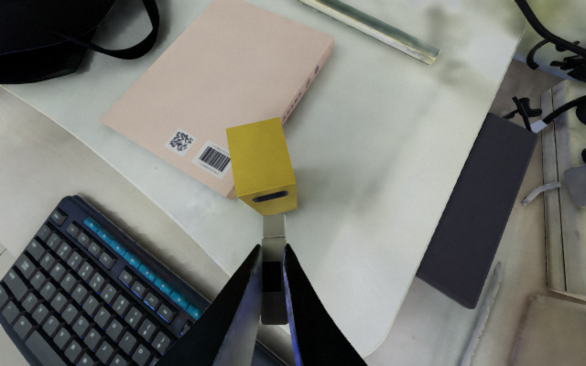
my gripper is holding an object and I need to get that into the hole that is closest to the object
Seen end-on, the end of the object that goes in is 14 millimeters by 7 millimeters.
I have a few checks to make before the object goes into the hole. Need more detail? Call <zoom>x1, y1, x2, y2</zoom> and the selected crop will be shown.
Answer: <zoom>180, 170, 360, 350</zoom>
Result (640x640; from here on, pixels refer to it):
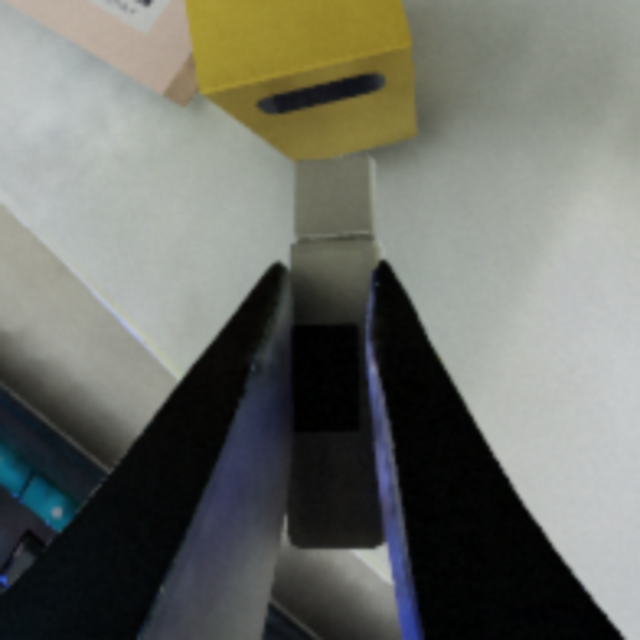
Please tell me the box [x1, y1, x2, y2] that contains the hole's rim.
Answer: [257, 71, 381, 115]
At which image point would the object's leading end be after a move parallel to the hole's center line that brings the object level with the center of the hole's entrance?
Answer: (319, 87)
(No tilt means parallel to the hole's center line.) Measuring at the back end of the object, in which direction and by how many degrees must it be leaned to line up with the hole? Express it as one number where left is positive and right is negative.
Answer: -11°
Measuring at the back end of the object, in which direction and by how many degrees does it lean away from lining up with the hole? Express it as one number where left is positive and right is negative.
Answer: +11°
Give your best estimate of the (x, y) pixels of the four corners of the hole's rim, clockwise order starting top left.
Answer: (257, 100), (377, 71), (381, 89), (273, 115)
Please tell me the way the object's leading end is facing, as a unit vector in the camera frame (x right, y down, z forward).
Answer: [-0.04, -0.94, 0.33]
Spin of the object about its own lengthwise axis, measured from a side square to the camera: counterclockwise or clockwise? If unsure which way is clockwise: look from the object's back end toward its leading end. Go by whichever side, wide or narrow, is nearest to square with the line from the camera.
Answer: counterclockwise
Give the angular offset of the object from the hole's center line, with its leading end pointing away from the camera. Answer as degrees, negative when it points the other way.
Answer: 2
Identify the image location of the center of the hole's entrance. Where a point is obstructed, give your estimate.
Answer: (322, 94)
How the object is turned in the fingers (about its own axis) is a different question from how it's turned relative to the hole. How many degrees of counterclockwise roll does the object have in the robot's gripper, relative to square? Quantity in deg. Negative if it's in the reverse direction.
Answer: 8
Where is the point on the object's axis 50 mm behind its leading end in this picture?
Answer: (340, 527)
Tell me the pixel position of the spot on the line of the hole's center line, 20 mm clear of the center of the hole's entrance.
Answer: (347, 211)
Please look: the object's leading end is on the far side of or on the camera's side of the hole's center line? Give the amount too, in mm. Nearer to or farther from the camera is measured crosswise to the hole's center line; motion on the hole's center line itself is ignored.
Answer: Can't tell exactly from this view: probably between 11 mm to the camera's side and 1 mm to the camera's side. I'd look again from closer, or from another side.
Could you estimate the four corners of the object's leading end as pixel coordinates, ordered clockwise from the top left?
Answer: (294, 160), (369, 154), (375, 159), (302, 164)
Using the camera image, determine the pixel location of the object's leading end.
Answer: (335, 159)
